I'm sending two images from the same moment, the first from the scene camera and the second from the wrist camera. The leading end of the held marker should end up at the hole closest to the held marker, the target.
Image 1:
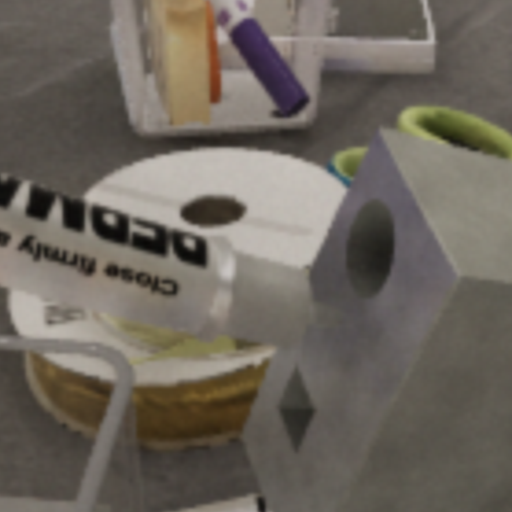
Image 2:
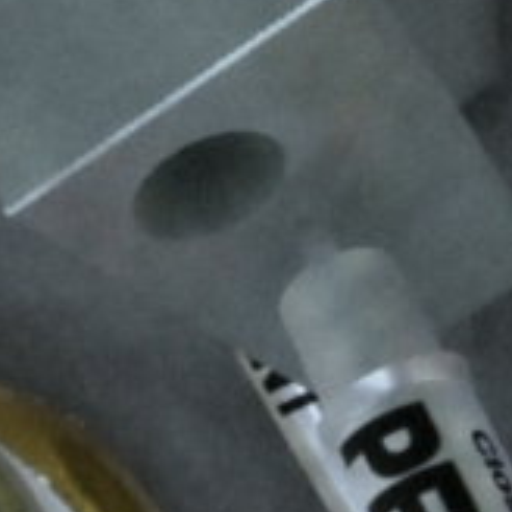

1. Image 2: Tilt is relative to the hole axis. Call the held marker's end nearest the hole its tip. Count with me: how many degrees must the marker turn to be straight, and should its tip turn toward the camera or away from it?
5 degrees, toward the camera.
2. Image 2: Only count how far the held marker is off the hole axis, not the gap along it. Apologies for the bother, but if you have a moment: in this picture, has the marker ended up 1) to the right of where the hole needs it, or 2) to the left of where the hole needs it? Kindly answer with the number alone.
1
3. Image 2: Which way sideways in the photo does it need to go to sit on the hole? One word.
left
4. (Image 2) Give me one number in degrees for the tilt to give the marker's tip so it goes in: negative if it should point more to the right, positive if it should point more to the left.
+2°
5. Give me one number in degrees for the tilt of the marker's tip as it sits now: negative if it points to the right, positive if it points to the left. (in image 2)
-2°
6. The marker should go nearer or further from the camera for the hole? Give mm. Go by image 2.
Nearer, 9 mm.
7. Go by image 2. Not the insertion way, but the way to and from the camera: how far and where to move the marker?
9 mm closer to the camera
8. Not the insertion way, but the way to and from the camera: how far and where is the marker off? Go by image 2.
9 mm too far from the camera
